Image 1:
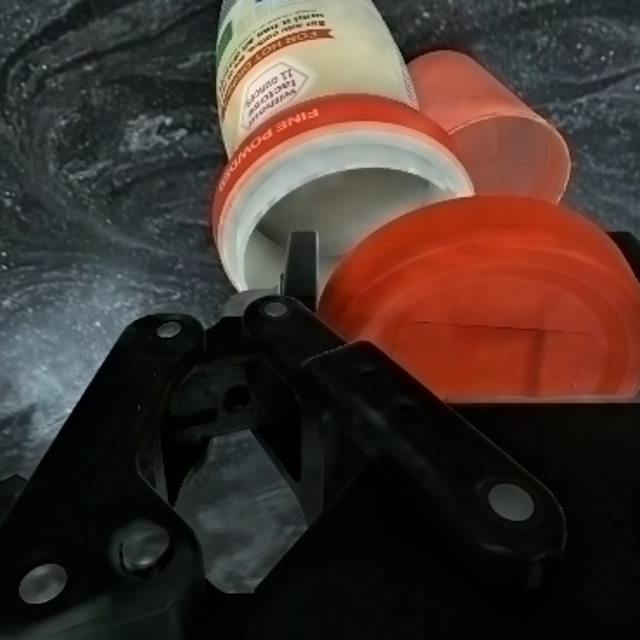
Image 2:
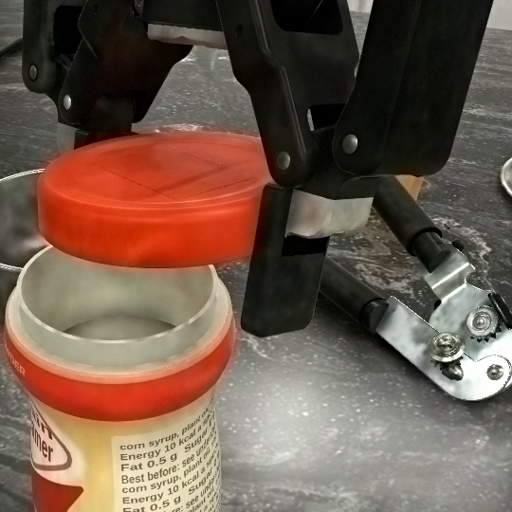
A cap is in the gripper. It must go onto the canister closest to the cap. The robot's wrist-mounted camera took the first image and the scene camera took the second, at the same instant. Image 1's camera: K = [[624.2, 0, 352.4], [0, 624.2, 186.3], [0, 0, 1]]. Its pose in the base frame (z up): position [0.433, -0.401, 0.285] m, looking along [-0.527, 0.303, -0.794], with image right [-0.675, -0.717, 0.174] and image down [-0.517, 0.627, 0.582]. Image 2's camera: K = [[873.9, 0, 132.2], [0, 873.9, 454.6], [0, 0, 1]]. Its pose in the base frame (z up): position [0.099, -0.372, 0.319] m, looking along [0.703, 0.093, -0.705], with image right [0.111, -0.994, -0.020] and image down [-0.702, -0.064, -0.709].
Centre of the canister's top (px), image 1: x=357, y=261
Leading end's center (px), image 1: x=473, y=328
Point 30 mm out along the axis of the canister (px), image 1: x=380, y=348
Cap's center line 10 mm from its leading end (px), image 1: x=481, y=361
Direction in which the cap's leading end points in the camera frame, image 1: [-0.03, -0.52, 0.86]
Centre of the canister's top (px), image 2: x=117, y=280
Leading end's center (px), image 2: x=171, y=216
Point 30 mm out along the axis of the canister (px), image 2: x=113, y=193
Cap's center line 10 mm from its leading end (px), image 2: x=170, y=180
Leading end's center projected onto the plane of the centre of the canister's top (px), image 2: x=170, y=306
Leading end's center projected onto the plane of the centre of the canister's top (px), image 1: x=436, y=243

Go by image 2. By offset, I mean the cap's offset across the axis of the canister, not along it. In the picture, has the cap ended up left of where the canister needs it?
No

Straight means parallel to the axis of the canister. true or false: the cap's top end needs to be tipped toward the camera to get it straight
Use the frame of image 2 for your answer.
true

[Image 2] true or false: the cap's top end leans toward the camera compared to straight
false

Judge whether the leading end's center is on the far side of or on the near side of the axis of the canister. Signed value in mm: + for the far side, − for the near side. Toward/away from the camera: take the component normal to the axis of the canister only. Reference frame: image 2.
-15

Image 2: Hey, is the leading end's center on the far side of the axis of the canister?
No

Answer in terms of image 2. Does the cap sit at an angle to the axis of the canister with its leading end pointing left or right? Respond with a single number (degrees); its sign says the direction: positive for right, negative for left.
2

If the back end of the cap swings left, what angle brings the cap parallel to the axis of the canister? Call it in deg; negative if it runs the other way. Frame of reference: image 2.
-2

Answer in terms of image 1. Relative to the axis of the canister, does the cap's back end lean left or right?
Left

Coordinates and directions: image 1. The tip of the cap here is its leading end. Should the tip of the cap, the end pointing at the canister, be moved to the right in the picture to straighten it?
No
